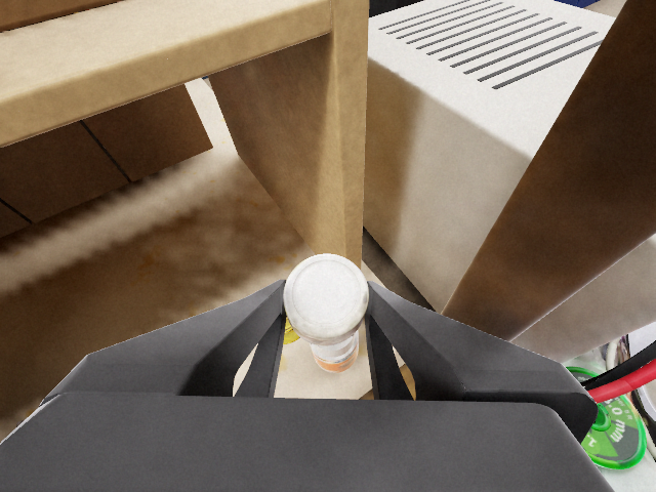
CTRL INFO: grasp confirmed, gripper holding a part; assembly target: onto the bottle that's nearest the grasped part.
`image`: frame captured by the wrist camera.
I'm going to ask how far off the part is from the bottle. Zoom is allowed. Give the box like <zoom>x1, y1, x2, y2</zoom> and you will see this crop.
<zoom>230, 230, 400, 400</zoom>
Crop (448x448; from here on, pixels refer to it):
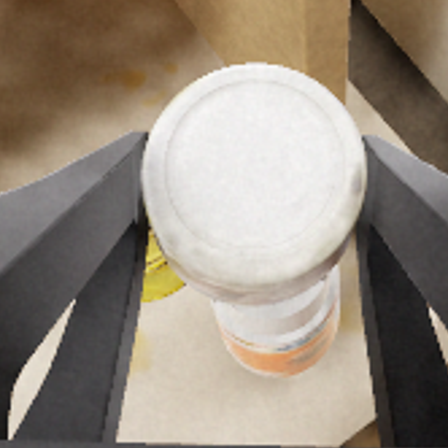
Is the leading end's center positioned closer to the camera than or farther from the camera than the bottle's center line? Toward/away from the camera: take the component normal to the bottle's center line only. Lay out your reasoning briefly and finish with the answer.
Leading end at [253, 196], bottle at [270, 256]
Gap along the axis ≈ 44.1 mm
Pushed straight on, it lands at [271, 290]
Its miss has a component of 33.1 px closer to the camera
Scale that way ≈ 4.95 px/mm
Offset = 33.1 / 4.95 = 6.7 mm
So: closer
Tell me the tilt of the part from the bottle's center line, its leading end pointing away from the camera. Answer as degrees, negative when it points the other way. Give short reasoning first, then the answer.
Leading end at [253, 196]
10 mm back along its center line: [254, 173]
If it were straight, that would be at [247, 166]
The difference has a component of 7.6 px closer to the camera
At about 6.49 px/mm, that's 7.6 / 6.49 = 1.2 mm
Its back end leans asin(1.2 / 10) = 7° that way, so its leading end points farther from the camera
So: 7
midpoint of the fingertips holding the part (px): [254, 169]
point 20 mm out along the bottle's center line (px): [263, 217]
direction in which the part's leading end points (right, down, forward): [-0.01, 0.49, 0.87]
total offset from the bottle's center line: 6.8 mm
